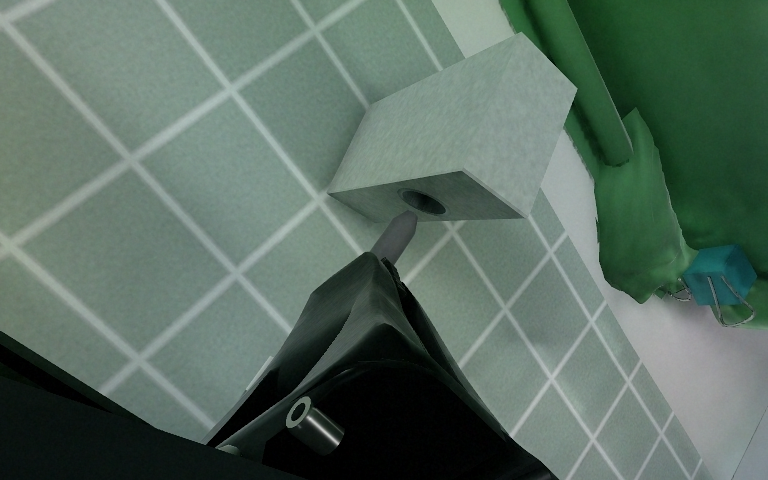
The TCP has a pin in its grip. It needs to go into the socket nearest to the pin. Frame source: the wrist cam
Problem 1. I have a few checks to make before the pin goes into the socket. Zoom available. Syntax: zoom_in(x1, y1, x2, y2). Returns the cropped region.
zoom_in(360, 150, 500, 290)
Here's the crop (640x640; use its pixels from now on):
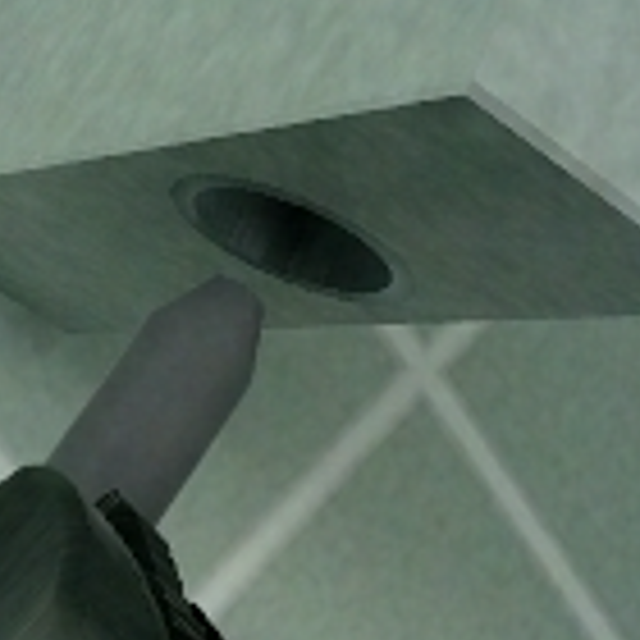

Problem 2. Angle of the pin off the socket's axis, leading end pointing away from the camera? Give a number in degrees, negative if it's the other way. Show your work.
If it were straight, the pin would be seen about 73° from end-on
It's seen about 63° from end-on
Its rear end leans 73 - 63 = 10° toward the camera, so its leading end points away from the camera
Answer: 10

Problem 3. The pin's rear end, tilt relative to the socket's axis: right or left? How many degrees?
Left, 9 deg

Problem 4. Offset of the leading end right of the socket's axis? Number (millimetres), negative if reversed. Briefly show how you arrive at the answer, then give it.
Leading end at (237, 294), socket at (292, 241)
Gap along the axis ≈ 4.2 mm
Pushed straight in, it lands at (263, 238)
Its miss has a component of 27.9 px left
Scale that way ≈ 15.5 px/mm
Offset = 27.9 / 15.5 = 1.8 mm
Answer: -1.8

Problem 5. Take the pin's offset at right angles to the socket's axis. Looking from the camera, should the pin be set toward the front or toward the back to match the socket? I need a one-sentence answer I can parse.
It should be set toward the front.
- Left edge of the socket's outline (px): (193, 198)
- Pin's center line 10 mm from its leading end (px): (157, 412)
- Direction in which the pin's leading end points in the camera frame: [0.53, -0.76, 0.38]
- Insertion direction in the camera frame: [0.40, -0.89, 0.22]
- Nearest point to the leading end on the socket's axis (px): (266, 298)
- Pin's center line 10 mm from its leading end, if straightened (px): (176, 432)
